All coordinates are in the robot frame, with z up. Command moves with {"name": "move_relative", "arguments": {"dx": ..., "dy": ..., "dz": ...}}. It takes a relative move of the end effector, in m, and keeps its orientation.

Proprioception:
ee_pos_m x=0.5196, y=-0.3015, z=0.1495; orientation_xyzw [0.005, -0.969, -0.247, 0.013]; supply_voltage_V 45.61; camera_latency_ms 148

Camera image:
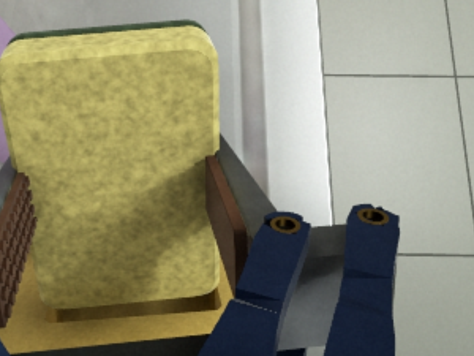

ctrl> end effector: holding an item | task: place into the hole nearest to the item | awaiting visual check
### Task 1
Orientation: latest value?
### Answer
[0.005, -0.969, -0.247, 0.013]
